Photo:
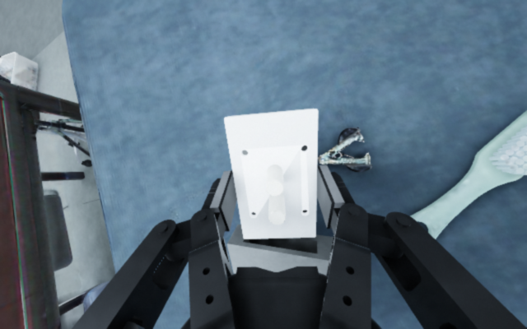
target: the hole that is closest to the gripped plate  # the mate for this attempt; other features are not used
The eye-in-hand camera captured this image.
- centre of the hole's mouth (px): (279, 241)
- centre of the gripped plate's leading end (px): (278, 234)
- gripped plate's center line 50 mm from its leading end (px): (275, 180)
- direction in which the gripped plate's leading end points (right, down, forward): [0.09, 0.94, 0.33]
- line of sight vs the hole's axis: 42.1°
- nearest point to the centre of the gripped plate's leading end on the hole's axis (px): (279, 237)
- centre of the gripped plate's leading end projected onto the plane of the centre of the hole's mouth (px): (279, 237)
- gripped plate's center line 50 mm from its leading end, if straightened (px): (275, 182)

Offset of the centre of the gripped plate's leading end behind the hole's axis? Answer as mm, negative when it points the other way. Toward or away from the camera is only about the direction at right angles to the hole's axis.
+3.8

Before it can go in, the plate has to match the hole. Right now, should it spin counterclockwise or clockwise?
clockwise

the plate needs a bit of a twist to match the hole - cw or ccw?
cw

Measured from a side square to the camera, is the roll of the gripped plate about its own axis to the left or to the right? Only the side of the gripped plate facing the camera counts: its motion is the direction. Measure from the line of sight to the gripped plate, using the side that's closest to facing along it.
left

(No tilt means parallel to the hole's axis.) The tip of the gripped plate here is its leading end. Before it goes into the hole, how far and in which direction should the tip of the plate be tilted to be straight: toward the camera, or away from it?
3.5° away from the camera
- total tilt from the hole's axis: 3.5°
